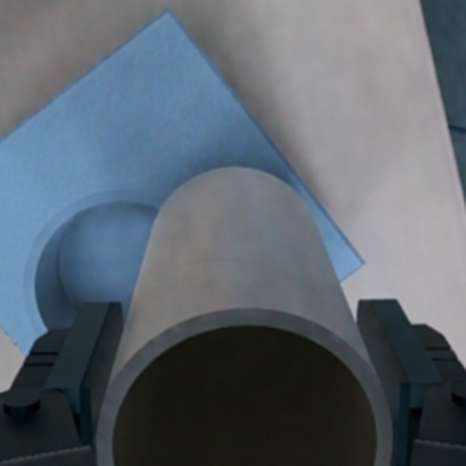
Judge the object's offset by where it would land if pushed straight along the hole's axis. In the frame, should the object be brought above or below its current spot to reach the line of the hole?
Below
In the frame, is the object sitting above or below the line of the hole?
Above
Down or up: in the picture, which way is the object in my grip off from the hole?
up
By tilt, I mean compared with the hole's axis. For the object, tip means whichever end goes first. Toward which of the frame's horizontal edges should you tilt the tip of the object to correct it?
Toward the bottom edge
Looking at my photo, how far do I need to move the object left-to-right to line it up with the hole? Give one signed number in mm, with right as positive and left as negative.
-30.3 mm
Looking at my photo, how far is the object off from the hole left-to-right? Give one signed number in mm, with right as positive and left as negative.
+30.3 mm
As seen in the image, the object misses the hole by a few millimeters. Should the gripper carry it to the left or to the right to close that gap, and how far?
To the left, 30.3 mm
